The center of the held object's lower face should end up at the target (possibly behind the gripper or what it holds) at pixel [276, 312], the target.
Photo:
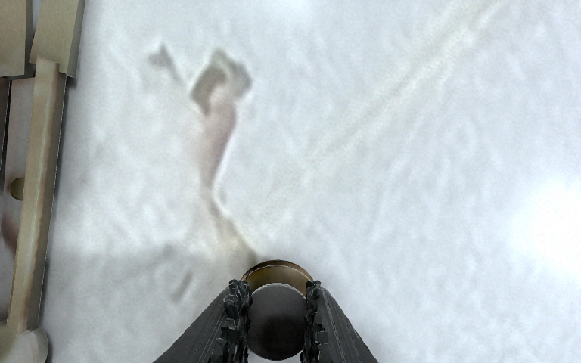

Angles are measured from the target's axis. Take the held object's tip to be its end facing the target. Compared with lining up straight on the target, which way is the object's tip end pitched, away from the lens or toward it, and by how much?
Away from the lens, 7°
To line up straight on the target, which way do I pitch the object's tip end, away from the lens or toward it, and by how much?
Toward the lens, 7°
